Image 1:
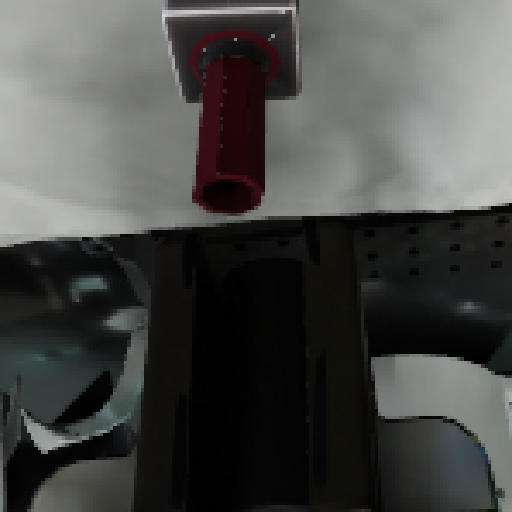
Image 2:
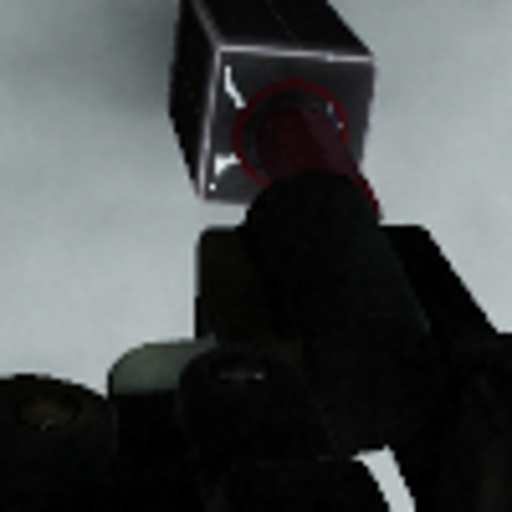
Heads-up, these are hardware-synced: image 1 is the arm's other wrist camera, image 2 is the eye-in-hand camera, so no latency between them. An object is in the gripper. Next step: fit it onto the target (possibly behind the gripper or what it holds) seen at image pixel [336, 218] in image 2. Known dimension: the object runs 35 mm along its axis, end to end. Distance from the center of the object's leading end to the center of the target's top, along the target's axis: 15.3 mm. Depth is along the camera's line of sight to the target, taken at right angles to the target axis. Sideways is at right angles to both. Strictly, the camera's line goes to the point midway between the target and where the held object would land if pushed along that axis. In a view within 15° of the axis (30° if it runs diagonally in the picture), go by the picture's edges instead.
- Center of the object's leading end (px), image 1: (274, 285)
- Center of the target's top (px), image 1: (228, 195)
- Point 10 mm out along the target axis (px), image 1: (226, 246)
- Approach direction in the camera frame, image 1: [-0.04, -0.75, 0.66]
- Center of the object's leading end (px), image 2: (308, 232)
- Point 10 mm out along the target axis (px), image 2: (352, 248)
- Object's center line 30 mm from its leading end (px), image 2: (357, 363)
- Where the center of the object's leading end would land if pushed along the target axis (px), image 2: (286, 187)
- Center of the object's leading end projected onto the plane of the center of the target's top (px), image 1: (272, 205)

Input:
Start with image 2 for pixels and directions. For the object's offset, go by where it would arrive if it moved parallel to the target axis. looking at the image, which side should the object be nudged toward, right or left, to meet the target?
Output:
right

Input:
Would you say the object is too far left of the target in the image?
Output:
Yes

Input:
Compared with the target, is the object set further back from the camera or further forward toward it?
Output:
Further forward

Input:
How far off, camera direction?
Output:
7.4 mm too close to the camera.

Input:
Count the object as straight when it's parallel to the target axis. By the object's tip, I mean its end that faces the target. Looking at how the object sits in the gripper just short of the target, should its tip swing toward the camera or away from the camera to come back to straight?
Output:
Its tip should swing 3° away from the camera.

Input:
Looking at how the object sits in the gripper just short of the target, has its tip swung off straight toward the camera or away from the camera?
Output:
Its tip has swung 3° toward the camera.

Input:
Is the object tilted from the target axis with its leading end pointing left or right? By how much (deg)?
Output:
Right, 2°

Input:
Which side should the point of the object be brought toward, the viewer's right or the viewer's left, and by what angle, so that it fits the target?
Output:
The viewer's left, 2°
